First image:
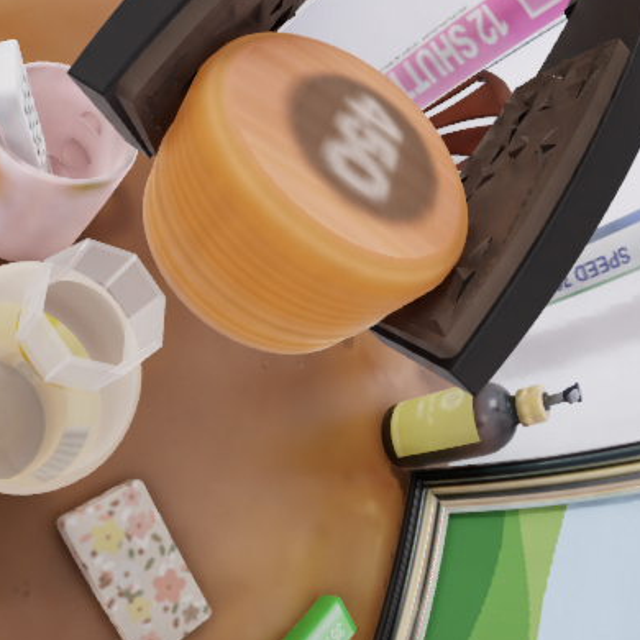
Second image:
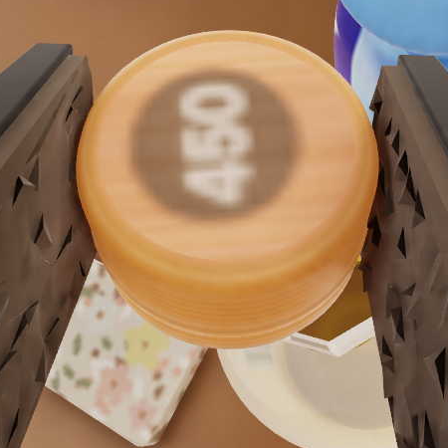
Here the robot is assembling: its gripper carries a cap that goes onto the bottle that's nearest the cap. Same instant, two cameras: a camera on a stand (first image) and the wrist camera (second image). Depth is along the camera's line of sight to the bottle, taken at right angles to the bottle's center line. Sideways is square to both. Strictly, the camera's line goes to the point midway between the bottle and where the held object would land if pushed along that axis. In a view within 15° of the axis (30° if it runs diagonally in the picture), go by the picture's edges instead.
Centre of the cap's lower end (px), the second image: [230, 221]
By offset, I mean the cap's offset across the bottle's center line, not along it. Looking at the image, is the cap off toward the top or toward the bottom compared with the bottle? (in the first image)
It's off toward the bottom of the image.
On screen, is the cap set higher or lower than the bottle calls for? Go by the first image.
lower
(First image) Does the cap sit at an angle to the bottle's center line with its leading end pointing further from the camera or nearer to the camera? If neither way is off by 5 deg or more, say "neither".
Further
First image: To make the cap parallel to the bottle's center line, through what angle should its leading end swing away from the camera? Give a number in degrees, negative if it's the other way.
-13
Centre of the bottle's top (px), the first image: [104, 303]
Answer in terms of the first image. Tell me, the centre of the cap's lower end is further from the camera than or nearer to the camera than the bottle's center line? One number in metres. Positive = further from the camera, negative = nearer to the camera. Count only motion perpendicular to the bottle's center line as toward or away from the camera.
+0.0016
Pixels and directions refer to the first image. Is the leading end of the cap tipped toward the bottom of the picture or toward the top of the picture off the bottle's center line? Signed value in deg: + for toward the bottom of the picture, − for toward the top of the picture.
+9
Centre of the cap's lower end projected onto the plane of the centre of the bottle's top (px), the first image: [132, 326]
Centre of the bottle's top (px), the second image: [318, 270]
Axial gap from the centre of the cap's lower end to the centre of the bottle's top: 0.0377 m
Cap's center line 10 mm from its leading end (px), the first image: [312, 183]
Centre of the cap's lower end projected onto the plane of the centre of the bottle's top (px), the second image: [280, 273]
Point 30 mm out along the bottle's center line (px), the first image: [195, 221]
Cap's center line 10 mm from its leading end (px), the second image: [228, 182]
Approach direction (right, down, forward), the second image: [0.22, 0.31, 0.92]
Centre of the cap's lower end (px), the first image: [271, 228]
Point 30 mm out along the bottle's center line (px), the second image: [293, 229]
